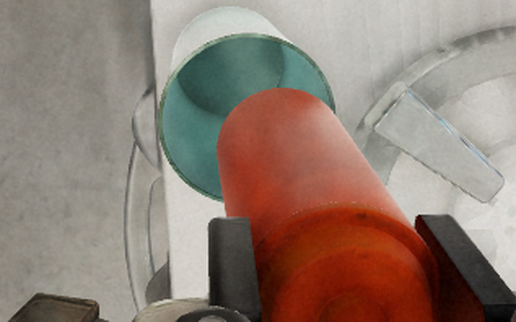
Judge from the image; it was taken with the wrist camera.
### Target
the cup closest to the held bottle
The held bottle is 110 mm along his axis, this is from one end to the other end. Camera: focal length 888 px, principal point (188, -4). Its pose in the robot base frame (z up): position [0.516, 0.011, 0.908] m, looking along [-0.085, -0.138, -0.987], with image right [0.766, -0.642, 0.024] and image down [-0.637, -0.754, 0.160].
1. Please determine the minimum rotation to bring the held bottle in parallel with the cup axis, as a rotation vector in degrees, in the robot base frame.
[1, -1, 0]
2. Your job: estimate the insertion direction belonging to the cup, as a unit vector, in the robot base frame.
[0.00, 0.00, -1.00]
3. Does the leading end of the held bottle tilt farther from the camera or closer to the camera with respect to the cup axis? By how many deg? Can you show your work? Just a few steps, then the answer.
If it were straight, the held bottle would be seen about 20° from end-on
It's seen about 20° from end-on
Its back end leans 20 - 20 = 0°
=> 0 deg
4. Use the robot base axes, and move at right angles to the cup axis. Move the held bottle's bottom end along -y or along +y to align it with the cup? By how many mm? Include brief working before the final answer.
Move right ≈ -5.9 mm, along [0.93, -0.36, 0.00]
Move farther from the camera ≈ -10.0 mm, along [-0.36, -0.93, 0.00]
y: -5.9 × -0.36 + -10.0 × -0.93 = 11.4 mm
=> +y, 11.4 mm
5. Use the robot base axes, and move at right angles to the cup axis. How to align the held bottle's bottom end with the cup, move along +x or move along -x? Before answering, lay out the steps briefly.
Move right ≈ -5.9 mm, along [0.93, -0.36, 0.00]
Move farther from the camera ≈ -10.0 mm, along [-0.36, -0.93, 0.00]
x: -5.9 × 0.93 + -10.0 × -0.36 = -1.9 mm
=> -x
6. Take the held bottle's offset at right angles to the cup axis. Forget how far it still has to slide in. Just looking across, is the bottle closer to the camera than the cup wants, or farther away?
farther away
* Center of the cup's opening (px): (247, 120)
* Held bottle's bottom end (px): (280, 149)
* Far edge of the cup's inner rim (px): (273, 197)
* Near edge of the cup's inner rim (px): (220, 41)
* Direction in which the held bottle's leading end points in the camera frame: [-0.03, -0.15, 0.99]
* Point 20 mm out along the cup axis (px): (254, 145)
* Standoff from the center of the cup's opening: 1.0 mm
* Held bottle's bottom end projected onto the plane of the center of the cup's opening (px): (280, 148)
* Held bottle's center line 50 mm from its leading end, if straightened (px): (310, 228)
